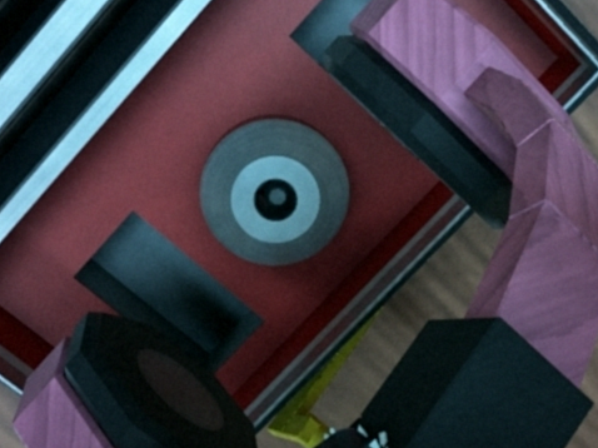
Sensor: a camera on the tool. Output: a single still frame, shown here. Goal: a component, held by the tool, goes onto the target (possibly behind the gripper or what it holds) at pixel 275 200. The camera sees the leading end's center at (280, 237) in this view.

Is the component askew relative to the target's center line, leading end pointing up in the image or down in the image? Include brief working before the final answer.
Leading end at (280, 237)
50 mm back along its center line: (311, 329)
If it were straight, that would be at (287, 318)
The difference has a component of 12.4 px down in the image
At about 5.77 px/mm, that's 12.4 / 5.77 = 2.1 mm
Its tail end leans asin(2.1 / 50) = 2° that way, so its leading end points up in the image
=> Up
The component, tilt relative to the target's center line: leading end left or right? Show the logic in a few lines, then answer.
Leading end at (280, 237)
50 mm back along its center line: (311, 329)
If it were straight, that would be at (287, 318)
The difference has a component of 23.3 px right
At about 6.16 px/mm, that's 23.3 / 6.16 = 3.8 mm
Its tail end leans asin(3.8 / 50) = 4° that way, so its leading end points left
=> Left
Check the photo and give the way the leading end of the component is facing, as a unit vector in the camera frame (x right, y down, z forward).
[-0.16, -0.35, 0.92]
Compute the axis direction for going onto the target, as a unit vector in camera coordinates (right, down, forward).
[-0.09, -0.31, 0.95]
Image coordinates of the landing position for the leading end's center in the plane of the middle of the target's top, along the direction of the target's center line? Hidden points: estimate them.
(276, 199)
